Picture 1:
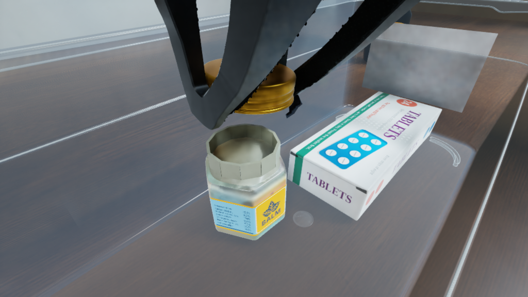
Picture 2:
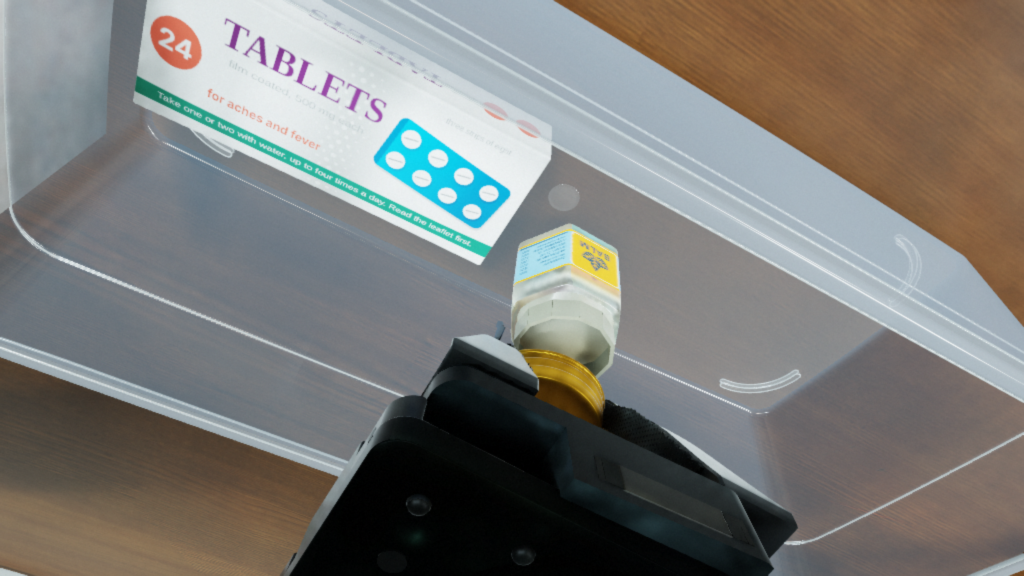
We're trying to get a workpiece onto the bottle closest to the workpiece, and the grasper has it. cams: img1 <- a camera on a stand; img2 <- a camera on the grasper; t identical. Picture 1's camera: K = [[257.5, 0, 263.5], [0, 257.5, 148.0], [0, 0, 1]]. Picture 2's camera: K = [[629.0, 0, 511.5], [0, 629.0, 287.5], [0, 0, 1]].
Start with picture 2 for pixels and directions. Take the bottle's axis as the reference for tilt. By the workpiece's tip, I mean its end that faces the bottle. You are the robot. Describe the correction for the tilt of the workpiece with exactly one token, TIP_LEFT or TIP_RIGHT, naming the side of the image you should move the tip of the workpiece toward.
TIP_LEFT
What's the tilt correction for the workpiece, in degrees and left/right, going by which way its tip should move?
3.9° left
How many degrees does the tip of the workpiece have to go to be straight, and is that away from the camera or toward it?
5.0°, toward the camera
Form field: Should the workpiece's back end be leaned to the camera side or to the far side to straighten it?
The back end should be leaned 5.0° to the far side.
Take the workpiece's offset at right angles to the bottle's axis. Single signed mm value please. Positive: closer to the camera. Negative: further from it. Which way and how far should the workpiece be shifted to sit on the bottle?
-1
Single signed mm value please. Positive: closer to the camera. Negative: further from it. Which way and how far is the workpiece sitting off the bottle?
1
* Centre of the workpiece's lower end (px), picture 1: (248, 94)
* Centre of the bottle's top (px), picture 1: (243, 142)
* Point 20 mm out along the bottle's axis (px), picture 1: (240, 103)
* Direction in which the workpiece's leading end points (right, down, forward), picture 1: [-0.09, 0.83, 0.54]
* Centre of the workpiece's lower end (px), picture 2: (540, 397)
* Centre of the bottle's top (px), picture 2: (563, 352)
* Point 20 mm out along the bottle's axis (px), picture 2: (561, 398)
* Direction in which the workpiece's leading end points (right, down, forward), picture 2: [0.15, -0.58, 0.80]
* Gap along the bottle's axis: 21 mm
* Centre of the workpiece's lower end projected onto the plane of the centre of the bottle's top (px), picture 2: (543, 348)
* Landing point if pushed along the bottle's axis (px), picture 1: (250, 134)
